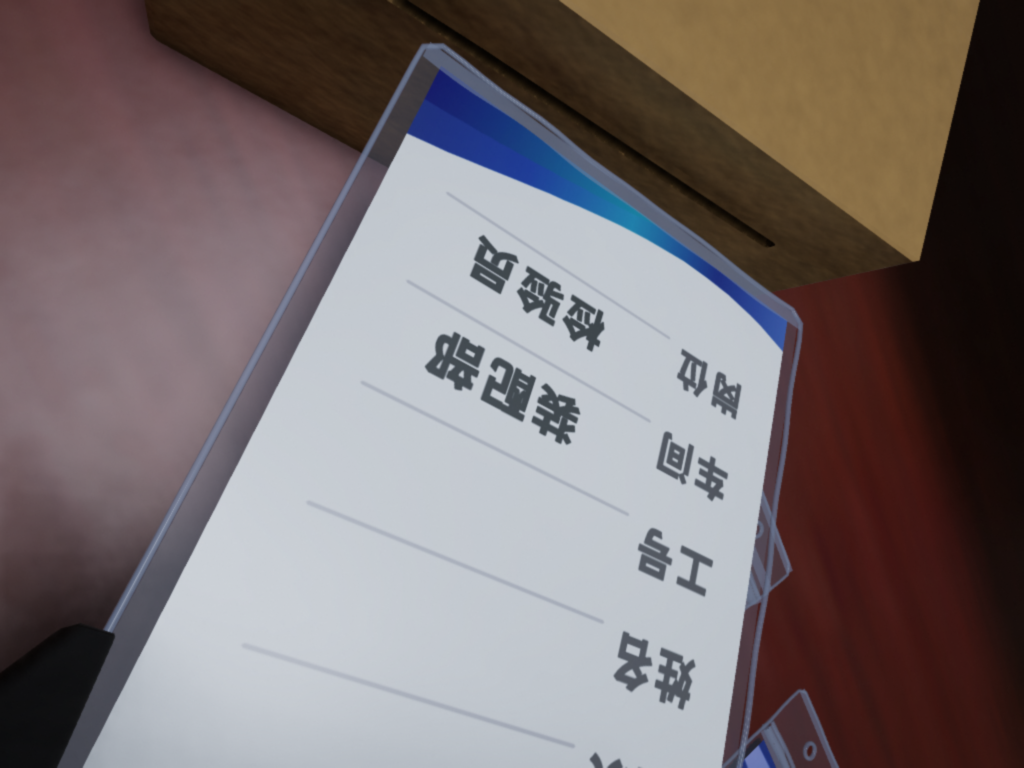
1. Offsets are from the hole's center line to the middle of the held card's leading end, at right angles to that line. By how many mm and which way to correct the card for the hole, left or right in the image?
8.5 mm left
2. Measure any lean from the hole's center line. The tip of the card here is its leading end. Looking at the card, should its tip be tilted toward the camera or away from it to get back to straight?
toward
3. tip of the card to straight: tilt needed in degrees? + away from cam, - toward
-13°
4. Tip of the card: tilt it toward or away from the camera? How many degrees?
Toward, 13°
